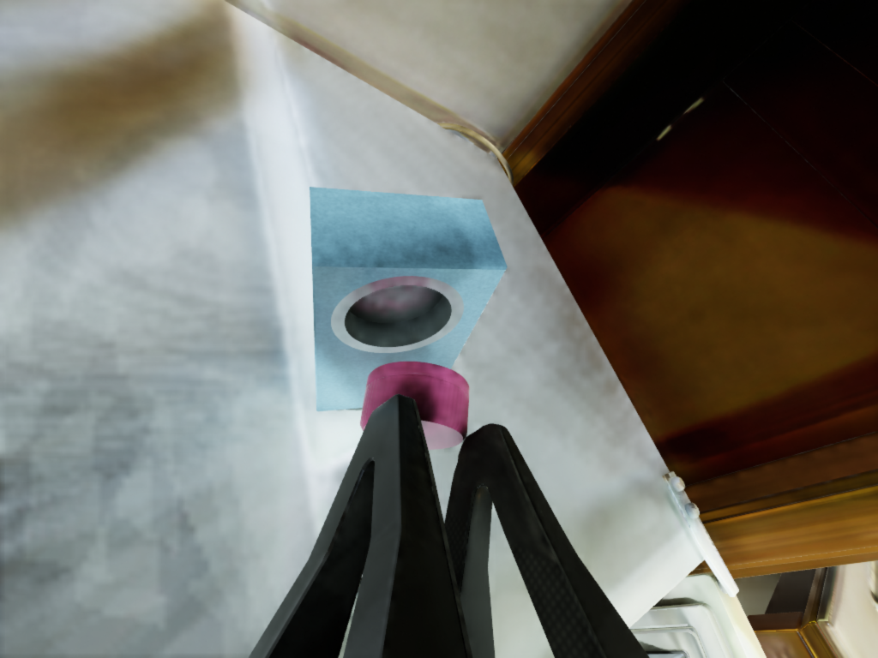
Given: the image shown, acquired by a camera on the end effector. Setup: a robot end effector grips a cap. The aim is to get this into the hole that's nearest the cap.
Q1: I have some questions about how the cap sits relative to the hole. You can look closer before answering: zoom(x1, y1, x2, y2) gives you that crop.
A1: zoom(330, 260, 520, 450)
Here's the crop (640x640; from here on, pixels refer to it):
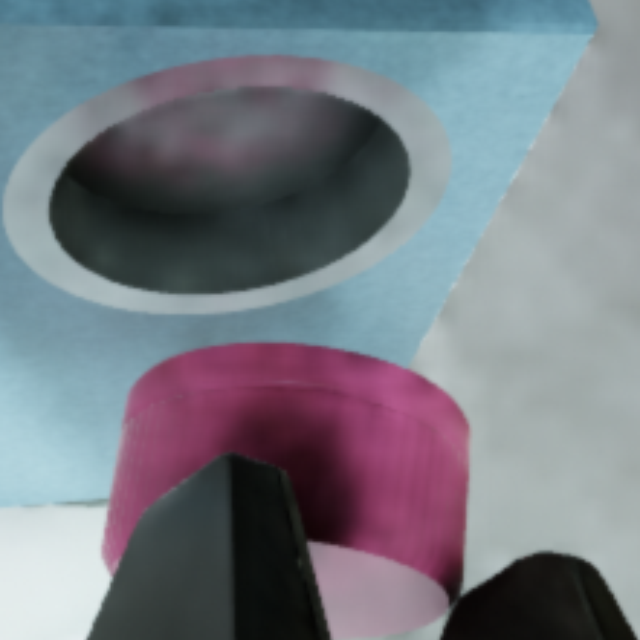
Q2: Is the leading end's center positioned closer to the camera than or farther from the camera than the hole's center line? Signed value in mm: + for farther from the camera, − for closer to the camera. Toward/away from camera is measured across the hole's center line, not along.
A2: 13.6
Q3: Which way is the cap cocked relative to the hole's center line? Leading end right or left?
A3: right
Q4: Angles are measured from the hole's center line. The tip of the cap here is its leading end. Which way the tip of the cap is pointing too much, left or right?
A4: It points too much to the right.
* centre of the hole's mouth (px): (233, 201)
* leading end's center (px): (299, 418)
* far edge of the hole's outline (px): (250, 289)
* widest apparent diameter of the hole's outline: 363 px
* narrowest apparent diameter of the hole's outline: 202 px
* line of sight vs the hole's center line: 56°
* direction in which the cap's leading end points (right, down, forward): [0.07, -0.85, 0.53]
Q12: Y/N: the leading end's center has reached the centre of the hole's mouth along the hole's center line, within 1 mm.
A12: no
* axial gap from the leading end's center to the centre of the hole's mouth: 15.4 mm
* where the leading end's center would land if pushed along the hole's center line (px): (272, 274)
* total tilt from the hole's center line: 15°
